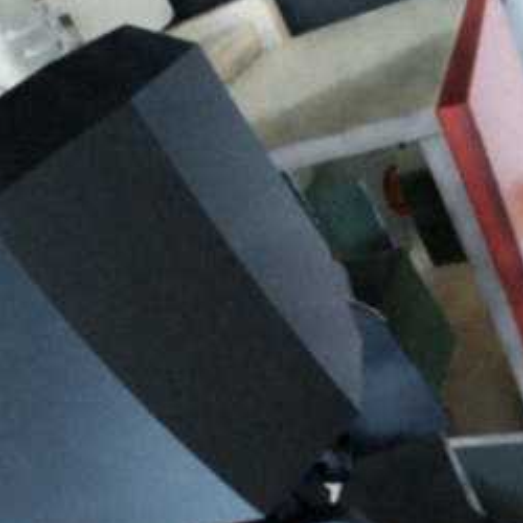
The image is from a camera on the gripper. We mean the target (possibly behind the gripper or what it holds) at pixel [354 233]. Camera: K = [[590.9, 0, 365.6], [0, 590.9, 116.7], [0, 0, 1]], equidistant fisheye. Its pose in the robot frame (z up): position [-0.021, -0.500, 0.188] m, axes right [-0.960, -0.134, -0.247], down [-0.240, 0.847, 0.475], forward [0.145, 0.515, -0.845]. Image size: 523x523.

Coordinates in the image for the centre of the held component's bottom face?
[378, 302]

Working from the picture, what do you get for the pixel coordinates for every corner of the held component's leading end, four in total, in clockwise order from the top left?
[296, 264], [405, 244], [460, 338], [356, 348]

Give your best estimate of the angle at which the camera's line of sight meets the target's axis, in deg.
43°

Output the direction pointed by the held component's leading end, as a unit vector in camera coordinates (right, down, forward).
[0.33, -0.48, 0.81]

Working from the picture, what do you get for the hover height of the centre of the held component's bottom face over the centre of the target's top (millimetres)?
25.9 mm

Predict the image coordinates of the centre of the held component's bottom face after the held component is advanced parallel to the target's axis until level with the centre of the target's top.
[397, 244]

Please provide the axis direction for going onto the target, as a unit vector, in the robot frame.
[0.00, 0.00, -1.00]

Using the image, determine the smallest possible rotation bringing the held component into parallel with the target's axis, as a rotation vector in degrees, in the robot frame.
[2, -5, 0]

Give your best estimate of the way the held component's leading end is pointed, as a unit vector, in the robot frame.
[-0.09, -0.03, -1.00]

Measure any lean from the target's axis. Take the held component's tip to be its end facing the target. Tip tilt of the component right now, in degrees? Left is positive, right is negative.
-5°

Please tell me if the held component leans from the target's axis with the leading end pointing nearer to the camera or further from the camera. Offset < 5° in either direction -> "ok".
ok

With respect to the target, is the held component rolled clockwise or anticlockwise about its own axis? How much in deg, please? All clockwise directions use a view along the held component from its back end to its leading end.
Anticlockwise, 5°

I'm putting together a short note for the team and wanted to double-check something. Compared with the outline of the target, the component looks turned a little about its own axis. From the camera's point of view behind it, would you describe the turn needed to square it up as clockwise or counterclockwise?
Clockwise
